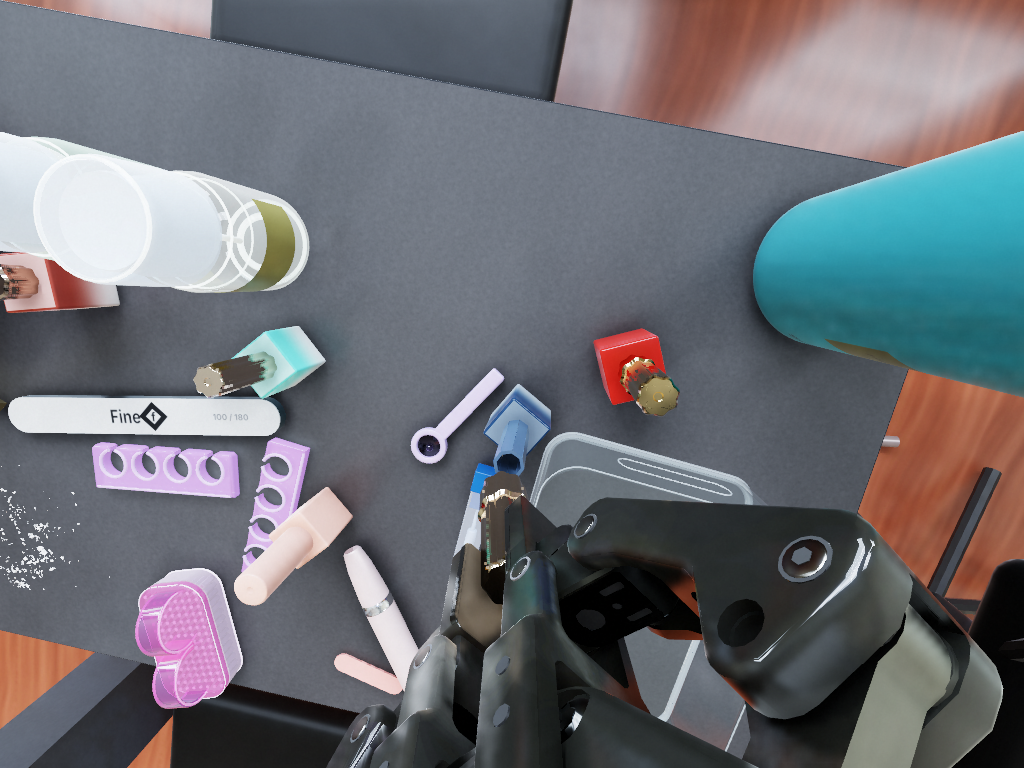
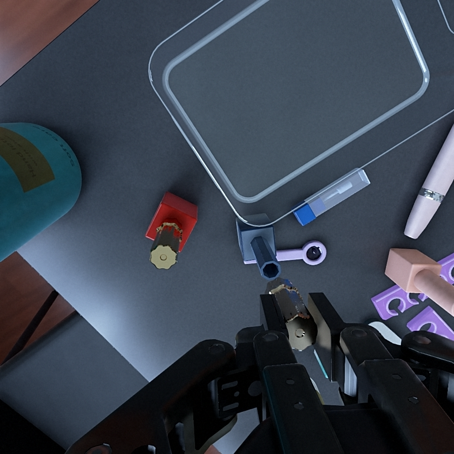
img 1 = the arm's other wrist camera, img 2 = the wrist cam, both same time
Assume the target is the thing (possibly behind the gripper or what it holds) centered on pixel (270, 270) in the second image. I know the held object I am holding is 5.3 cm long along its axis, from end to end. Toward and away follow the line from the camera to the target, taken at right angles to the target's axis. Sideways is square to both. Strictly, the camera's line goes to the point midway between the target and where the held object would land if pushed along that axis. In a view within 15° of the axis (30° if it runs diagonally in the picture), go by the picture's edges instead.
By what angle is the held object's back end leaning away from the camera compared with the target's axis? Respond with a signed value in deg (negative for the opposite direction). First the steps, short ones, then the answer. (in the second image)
If it were straight, the held object would be seen about 29° from end-on
It's seen about 20° from end-on
Its back end leans 29 - 20 = 9° toward the camera, so its leading end points away from the camera
=> -9
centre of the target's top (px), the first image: (508, 465)
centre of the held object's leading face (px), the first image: (503, 492)
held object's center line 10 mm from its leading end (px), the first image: (504, 505)
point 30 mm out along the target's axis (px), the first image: (502, 493)
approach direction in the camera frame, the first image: [0.08, -0.19, 0.98]
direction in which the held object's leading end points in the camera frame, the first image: [-0.06, -0.27, 0.96]
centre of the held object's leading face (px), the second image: (279, 291)
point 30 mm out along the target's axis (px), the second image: (280, 292)
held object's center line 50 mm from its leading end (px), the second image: (298, 330)
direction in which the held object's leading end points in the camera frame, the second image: [-0.01, -0.15, 0.99]
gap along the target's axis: 29.2 mm
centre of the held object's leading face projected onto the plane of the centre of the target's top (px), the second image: (270, 270)
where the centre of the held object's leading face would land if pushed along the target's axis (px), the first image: (509, 464)
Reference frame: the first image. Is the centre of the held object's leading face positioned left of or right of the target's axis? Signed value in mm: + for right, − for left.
0.3
